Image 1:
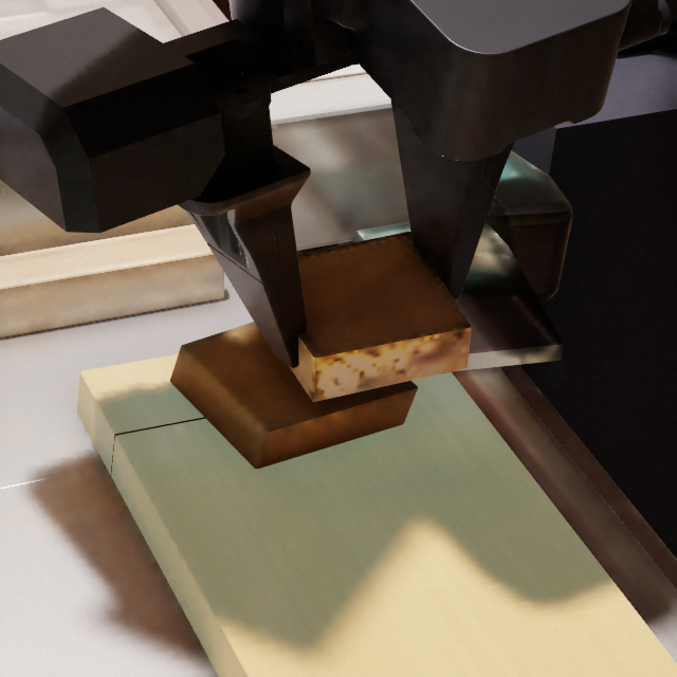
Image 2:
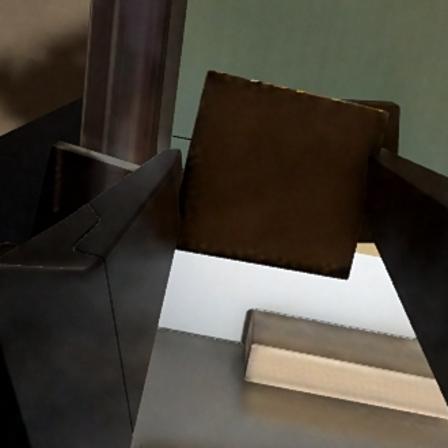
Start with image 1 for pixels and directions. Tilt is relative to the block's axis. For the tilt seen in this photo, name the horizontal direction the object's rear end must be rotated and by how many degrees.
Right, 3.8°

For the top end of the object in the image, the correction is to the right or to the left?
right

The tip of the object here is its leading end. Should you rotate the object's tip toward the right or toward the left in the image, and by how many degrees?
Toward the left, 3.8°

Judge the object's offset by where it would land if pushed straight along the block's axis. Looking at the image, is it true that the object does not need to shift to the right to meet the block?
Yes

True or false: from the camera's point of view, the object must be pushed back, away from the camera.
False

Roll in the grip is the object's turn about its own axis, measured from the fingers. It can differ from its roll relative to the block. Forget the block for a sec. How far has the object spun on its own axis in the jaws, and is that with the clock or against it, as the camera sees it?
14.6 degrees with the clock

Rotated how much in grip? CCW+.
-14.6°

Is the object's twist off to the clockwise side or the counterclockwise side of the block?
clockwise

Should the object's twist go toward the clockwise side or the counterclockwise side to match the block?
counterclockwise

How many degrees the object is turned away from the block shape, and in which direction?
15.5° clockwise
